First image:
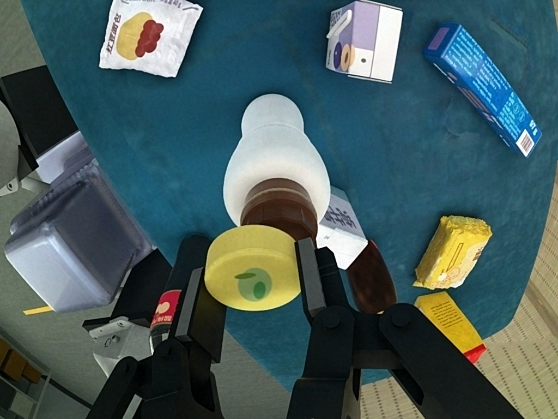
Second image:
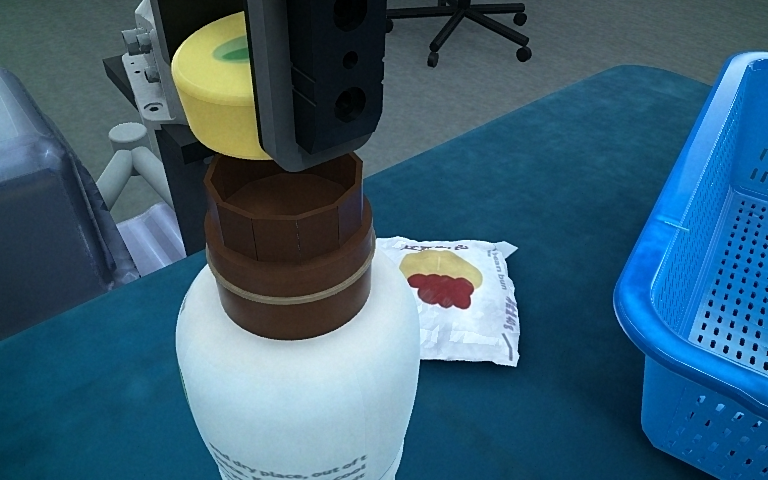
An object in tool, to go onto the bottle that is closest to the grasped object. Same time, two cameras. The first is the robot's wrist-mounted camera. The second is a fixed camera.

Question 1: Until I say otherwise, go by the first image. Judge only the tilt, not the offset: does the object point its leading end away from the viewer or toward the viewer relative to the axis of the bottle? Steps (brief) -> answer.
If it were straight, the object would be seen about 42° from end-on
It's seen about 48° from end-on
Its rear end leans 48 - 42 = 6° away from the viewer, so its leading end points toward the viewer
Answer: toward

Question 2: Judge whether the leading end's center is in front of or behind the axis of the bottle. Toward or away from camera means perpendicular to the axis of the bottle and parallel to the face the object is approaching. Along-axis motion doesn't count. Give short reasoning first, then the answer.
The first image: leading end at x=254, y=258, bottle at x=280, y=248
The second image: leading end at x=281, y=107, bottle at x=285, y=170
Let g be the gap along the axis, d the offset away from the first image's camera, and s the offset to the right in the first image
s ≈ -11.6 mm
In the first image it looks 3.6 mm out along the axis: 0.65 g + 0.76 d + 0.05 s = 3.6
In the second image it looks 14.0 mm out along the axis: 0.83 g - 0.07 d - 0.56 s = 14.0
Solving: g = 8.9 mm, d = -2.1 mm
Answer: in front

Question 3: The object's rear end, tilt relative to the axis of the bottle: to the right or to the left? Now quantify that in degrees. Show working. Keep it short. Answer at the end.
Leading end at x=254, y=258
10 mm back along its center line: x=254, y=276
If it were straight, that would be at x=253, y=274
The difference has a component of 0.9 px to the right
At about 2.47 px/mm, that's 0.9 / 2.47 = 0.4 mm
Its rear end leans asin(0.4 / 10) = 2° that way, so its leading end points to the left
Answer: 2° right

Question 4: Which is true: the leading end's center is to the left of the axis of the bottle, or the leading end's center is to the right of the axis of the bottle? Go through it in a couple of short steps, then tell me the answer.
Leading end at x=254, y=258, bottle at x=280, y=248
Gap along the axis ≈ 8.9 mm
Pushed straight on, it lands at x=255, y=244
Its miss has a component of 25.5 px to the left
Scale that way ≈ 2.19 px/mm
Offset = 25.5 / 2.19 = 11.6 mm
Answer: left

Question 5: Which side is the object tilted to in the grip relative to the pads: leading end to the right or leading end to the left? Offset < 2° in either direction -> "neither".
neither
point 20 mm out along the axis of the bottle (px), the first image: x=282, y=279
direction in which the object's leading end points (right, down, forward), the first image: [-0.07, -0.62, 0.78]
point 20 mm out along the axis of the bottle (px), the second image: x=276, y=86
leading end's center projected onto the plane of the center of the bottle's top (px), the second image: x=284, y=141

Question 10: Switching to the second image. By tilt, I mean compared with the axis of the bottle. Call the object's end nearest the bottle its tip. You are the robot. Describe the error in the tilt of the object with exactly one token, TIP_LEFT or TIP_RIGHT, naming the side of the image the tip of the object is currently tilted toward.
TIP_RIGHT

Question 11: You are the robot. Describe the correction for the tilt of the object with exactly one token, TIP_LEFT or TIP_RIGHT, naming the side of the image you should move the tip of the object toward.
TIP_LEFT

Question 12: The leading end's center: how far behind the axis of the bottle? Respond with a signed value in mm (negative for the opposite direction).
11.8

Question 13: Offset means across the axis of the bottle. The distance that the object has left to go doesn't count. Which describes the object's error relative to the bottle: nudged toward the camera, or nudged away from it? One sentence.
It's nudged away from the camera.
